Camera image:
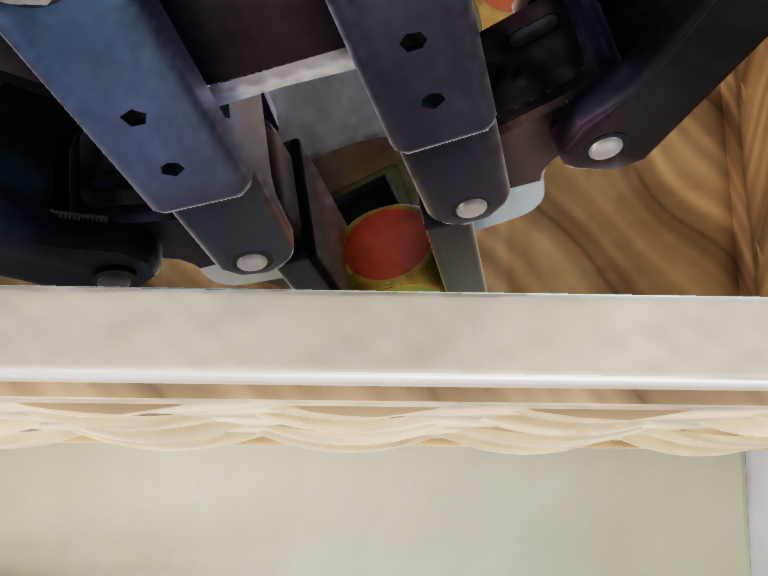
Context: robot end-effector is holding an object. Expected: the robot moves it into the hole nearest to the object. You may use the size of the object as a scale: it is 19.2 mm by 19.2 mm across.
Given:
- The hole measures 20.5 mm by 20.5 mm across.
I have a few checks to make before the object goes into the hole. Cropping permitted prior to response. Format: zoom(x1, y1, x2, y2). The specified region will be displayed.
zoom(260, 50, 530, 320)
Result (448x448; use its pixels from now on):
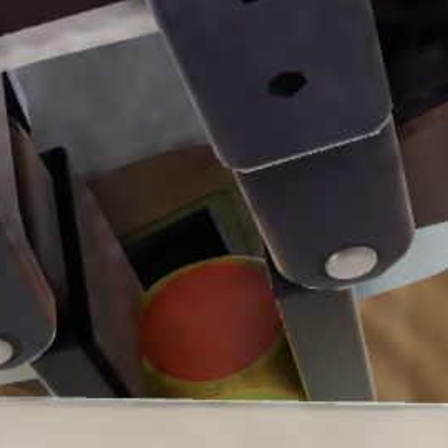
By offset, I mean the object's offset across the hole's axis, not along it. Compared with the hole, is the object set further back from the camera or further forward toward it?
Further forward
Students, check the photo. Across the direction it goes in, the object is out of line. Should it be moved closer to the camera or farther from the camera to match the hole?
Farther
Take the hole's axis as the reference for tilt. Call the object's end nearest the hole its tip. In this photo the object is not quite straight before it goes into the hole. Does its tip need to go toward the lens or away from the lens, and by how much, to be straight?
Toward the lens, 12°
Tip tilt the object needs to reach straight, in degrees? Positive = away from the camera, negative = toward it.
-12°
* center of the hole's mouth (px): [155, 281]
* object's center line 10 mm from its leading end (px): [231, 373]
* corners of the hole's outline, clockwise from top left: [56, 278], [213, 203], [245, 284], [105, 351]
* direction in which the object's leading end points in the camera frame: [-0.12, -0.79, 0.60]
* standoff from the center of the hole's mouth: 8.5 mm
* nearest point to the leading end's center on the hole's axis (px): [180, 335]
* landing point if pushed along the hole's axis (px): [194, 254]
